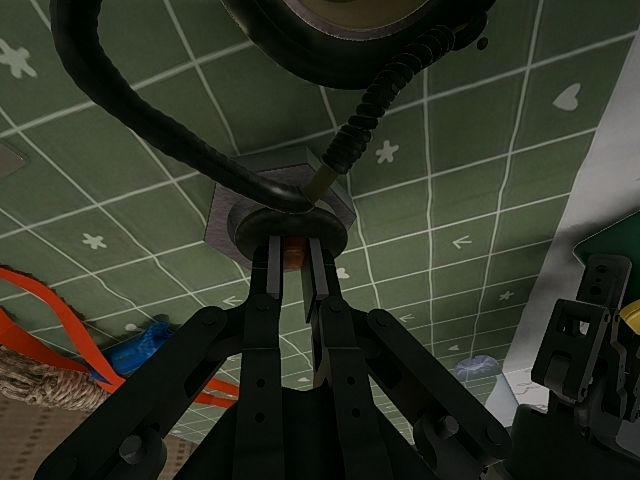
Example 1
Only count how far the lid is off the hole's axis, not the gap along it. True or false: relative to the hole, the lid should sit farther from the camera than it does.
True
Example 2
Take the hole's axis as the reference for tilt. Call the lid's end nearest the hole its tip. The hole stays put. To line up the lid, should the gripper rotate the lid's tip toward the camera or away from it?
Rotate the tip 13° away from the camera.
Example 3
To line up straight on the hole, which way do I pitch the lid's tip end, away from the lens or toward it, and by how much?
Away from the lens, 13°
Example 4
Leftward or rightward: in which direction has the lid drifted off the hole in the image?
Rightward
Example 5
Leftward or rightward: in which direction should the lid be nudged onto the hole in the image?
Leftward
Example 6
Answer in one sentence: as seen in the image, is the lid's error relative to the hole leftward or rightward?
Its error is rightward.
